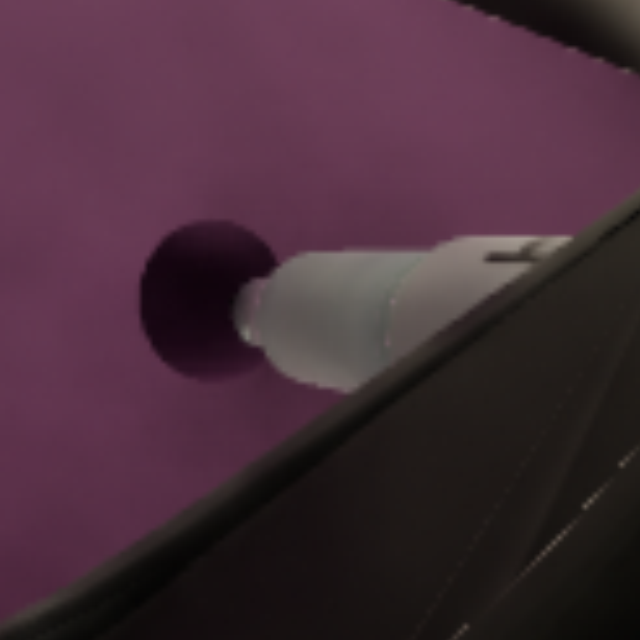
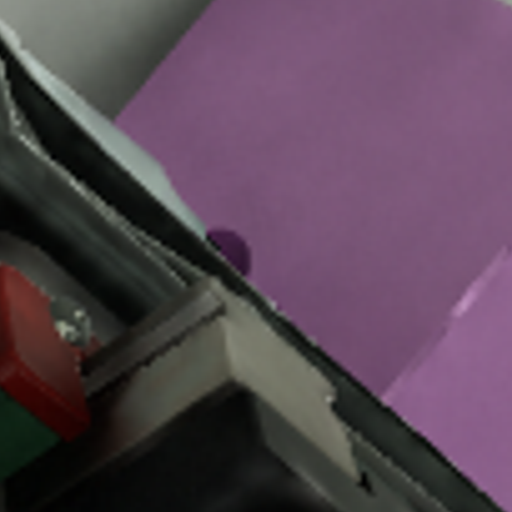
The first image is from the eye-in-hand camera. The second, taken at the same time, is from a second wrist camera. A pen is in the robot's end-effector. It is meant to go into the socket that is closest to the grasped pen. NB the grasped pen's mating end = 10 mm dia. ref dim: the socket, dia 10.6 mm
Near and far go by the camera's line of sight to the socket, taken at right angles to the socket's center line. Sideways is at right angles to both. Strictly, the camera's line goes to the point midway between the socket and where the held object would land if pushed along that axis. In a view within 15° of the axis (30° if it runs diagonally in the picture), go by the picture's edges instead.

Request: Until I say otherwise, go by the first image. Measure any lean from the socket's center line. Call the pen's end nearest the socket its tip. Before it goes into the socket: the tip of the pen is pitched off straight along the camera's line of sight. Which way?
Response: Away from the lens

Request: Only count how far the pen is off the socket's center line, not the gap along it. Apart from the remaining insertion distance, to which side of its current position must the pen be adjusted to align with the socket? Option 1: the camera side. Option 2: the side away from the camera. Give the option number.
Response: 1

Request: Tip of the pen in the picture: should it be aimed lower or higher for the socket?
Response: lower

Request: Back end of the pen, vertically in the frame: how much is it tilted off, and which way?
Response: 3°, down

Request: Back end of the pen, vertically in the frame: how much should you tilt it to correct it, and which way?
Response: 3°, up

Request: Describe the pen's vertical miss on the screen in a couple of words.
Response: Too far down

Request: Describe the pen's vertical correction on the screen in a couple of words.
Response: Move it up
